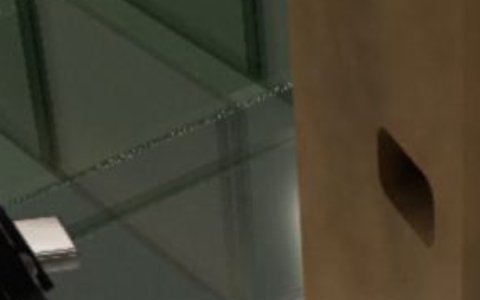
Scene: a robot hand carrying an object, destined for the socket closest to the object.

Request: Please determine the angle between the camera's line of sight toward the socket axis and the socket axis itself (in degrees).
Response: 70.7°
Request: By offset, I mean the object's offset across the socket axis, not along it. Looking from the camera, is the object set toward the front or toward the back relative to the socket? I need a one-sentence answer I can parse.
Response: It is set toward the back.
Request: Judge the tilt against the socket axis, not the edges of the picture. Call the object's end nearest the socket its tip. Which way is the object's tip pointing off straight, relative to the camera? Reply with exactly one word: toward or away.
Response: away
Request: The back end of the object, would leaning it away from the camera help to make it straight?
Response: Yes
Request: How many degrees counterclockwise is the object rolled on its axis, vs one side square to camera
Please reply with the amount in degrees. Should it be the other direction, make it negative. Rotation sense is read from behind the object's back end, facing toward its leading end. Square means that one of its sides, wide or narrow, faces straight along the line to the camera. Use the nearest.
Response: -34.0
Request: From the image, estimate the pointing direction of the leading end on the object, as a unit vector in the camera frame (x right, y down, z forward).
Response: [0.93, -0.13, 0.34]
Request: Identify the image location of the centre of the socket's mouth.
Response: [405, 186]
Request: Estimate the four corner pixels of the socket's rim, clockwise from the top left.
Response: [376, 118], [434, 186], [434, 256], [378, 186]
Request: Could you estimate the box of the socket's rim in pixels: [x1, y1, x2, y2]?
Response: [376, 118, 434, 256]
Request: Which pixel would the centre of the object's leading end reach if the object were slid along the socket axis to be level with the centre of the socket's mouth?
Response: [385, 160]
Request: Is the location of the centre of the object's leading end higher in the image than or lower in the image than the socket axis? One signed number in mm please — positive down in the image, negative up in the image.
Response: -3.2
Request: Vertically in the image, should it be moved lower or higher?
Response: Lower
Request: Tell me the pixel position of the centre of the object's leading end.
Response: [68, 240]
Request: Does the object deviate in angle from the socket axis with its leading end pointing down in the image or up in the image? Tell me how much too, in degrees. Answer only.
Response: down, 6.8°
